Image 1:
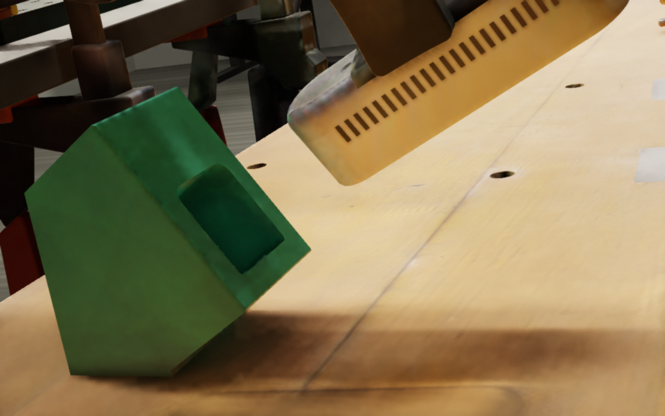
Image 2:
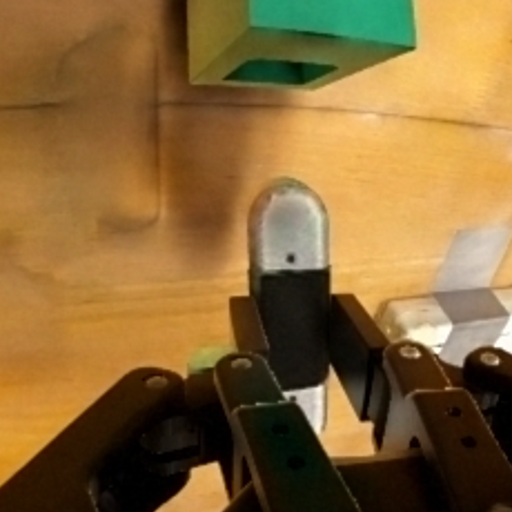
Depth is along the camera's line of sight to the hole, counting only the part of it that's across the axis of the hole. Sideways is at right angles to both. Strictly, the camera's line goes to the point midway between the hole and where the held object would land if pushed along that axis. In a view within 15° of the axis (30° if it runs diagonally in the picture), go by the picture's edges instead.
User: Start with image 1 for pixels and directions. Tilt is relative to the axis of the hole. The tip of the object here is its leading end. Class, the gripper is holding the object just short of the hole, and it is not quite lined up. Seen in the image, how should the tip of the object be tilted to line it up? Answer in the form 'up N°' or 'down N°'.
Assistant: down 6°
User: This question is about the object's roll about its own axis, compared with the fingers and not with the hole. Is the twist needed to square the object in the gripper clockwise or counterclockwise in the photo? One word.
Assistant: clockwise
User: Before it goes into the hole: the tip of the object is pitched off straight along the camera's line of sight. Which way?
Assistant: Toward the lens
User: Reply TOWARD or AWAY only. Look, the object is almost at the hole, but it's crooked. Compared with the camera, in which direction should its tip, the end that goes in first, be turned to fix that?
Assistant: AWAY
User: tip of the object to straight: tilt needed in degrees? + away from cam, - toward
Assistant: +4°
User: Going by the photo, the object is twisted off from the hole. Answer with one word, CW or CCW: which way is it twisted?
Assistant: CCW
